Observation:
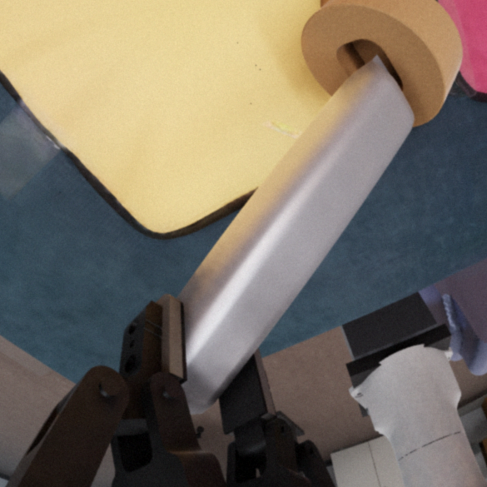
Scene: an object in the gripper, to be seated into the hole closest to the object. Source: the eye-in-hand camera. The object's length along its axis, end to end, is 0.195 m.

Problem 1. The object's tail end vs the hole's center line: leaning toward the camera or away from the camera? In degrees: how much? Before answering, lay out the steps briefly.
If it were straight, the object would be seen about 43° from end-on
It's seen about 46° from end-on
Its tail end leans 46 - 43 = 3° away from the camera, so its leading end points toward the camera
Final answer: Away, 3 degrees
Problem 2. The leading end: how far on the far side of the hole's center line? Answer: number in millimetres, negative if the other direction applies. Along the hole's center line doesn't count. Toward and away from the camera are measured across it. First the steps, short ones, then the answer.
Leading end at [395, 83], hole at [369, 71]
Gap along the axis ≈ 2.9 mm
Pushed straight in, it lands at [397, 80]
Its miss has a component of 8.3 px toward the camera
Scale that way ≈ 1.29 px/mm
Offset = 8.3 / 1.29 = 6.4 mm
Final answer: -6.4
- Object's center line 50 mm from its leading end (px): [348, 145]
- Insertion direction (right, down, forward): [0.56, -0.83, -0.05]
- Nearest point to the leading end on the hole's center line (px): [367, 73]
